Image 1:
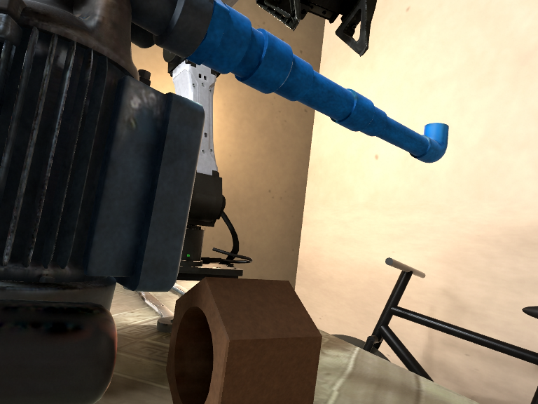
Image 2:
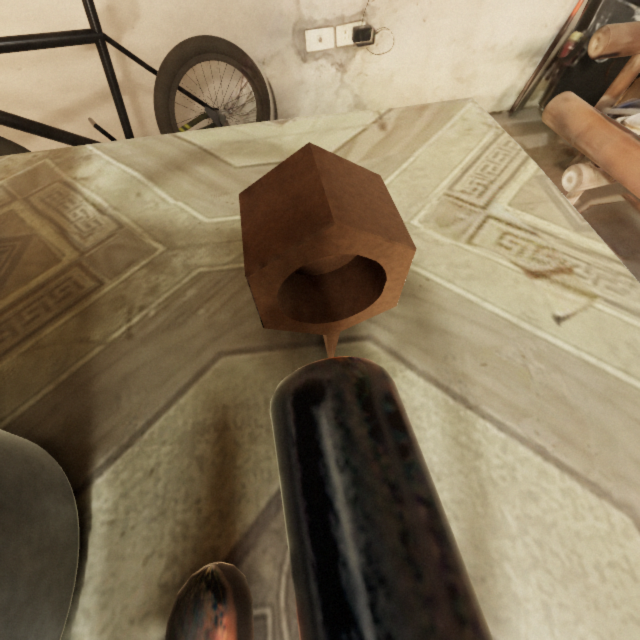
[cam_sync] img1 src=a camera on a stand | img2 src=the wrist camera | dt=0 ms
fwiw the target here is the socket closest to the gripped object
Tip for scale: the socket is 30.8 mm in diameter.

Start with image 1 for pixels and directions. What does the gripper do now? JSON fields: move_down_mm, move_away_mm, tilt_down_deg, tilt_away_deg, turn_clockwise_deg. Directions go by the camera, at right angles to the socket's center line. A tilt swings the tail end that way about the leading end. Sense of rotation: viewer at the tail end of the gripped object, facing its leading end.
{"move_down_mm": 2.4, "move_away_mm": -5.8, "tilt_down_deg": 2, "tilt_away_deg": 2, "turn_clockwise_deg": 0}
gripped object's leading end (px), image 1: (109, 353)
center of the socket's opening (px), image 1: (192, 357)
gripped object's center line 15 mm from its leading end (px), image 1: (52, 354)
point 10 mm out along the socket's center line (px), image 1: (160, 359)
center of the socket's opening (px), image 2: (332, 293)
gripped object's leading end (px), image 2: (326, 375)
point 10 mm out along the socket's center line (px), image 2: (340, 323)
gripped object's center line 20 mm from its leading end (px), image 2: (348, 465)
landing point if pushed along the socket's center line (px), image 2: (310, 297)
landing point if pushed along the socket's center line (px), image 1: (185, 349)
